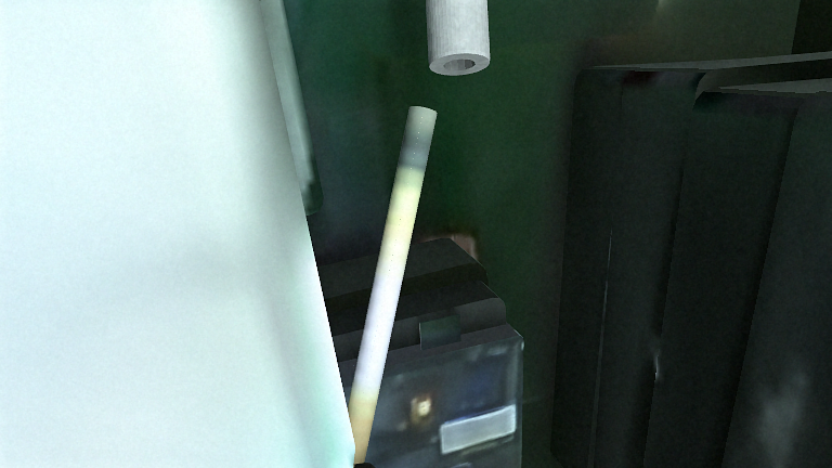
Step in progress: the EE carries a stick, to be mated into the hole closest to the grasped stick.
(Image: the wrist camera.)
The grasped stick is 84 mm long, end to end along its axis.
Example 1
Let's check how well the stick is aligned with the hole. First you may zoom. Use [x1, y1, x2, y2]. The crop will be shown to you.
[230, 50, 590, 410]
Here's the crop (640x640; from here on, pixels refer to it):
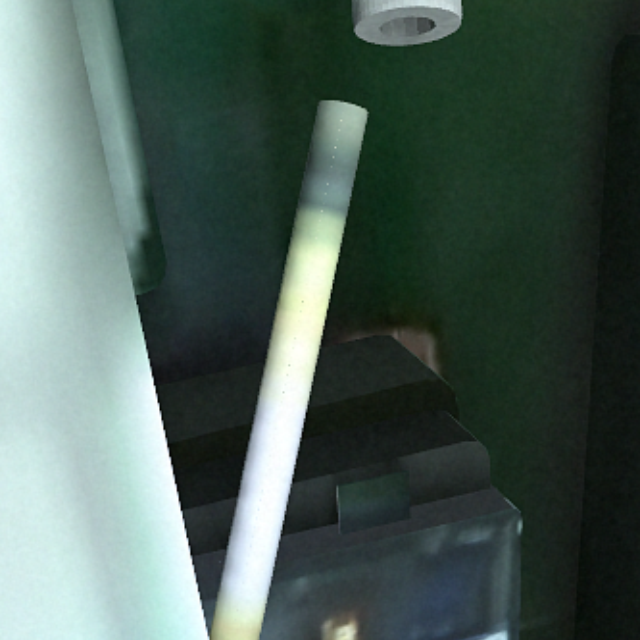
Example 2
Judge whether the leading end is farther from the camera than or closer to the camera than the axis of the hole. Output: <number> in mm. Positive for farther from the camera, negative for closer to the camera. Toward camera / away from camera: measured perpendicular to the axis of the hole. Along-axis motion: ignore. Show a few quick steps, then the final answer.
Leading end at (343, 107), hole at (407, 27)
Gap along the axis ≈ 8.8 mm
Pushed straight in, it lands at (339, 15)
Its miss has a component of 16.3 px closer to the camera
Scale that way ≈ 3.74 px/mm
Offset = 16.3 / 3.74 = 4.4 mm
Answer: -4.4
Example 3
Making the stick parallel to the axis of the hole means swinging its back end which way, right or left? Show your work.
Leading end at (343, 107)
30 mm back along its center line: (279, 415)
If it were straight, that would be at (358, 423)
The difference has a component of 79.3 px left
At about 10.44 px/mm, that's 79.3 / 10.44 = 7.6 mm
Its back end leans asin(7.6 / 30) = 15° that way, so its leading end points right
Answer: right
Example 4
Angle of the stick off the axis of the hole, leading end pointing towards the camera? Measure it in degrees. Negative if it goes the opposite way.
2
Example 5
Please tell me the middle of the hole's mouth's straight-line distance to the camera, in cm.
9.5 cm
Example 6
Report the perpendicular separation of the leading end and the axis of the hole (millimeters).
7.9 mm
